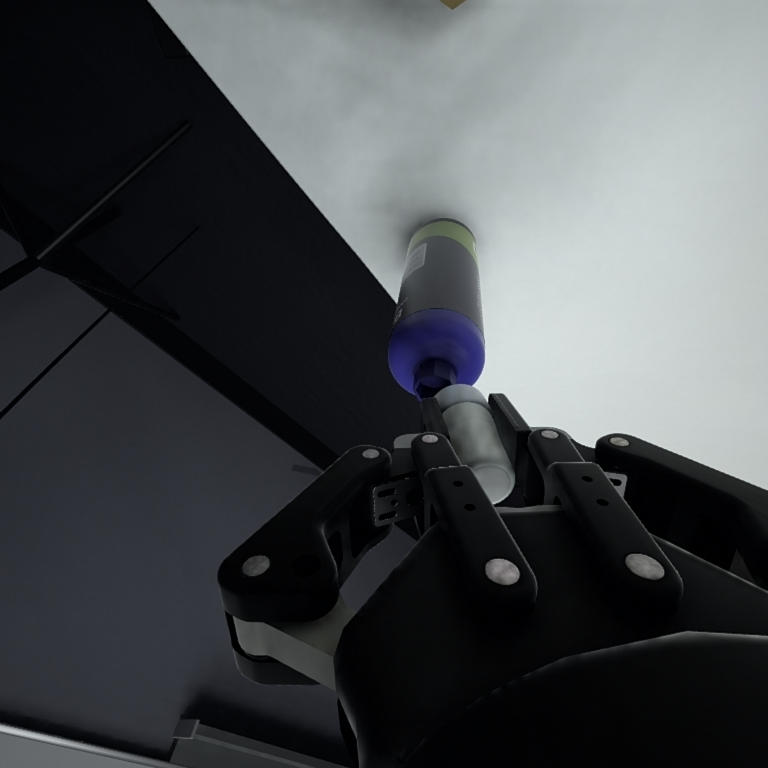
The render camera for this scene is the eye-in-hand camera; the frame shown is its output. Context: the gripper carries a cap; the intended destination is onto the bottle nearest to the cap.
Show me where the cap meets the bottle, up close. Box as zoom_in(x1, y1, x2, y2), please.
zoom_in(340, 330, 620, 610)
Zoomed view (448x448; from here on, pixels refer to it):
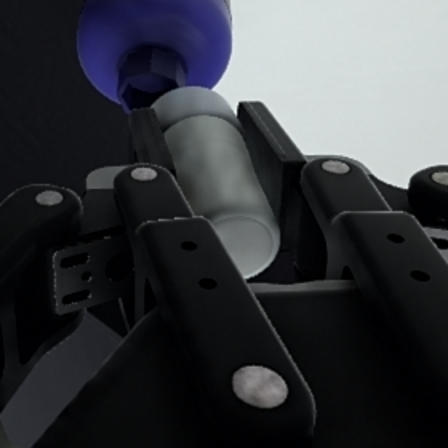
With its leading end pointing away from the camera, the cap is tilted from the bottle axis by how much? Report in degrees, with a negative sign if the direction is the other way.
18
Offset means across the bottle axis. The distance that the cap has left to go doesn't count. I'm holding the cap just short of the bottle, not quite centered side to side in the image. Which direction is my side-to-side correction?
Leftward.
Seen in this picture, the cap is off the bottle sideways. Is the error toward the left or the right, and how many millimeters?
Toward the right, 11 mm
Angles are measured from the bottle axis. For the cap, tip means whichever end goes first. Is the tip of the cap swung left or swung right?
It's swung left.
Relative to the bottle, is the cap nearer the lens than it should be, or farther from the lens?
Nearer
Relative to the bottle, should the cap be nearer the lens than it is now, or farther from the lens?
Farther
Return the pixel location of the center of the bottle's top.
(150, 96)
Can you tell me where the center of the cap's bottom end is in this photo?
(188, 127)
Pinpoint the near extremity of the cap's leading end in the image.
(187, 85)
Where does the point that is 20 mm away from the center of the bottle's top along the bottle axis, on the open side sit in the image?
(147, 147)
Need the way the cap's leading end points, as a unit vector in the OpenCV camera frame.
[-0.02, -0.41, 0.91]
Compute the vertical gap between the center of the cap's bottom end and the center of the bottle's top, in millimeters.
15
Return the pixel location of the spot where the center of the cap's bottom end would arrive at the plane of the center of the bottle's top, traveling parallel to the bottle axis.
(188, 89)
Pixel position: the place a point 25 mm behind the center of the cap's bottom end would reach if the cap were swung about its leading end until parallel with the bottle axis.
(188, 201)
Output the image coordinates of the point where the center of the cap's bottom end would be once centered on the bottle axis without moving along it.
(147, 135)
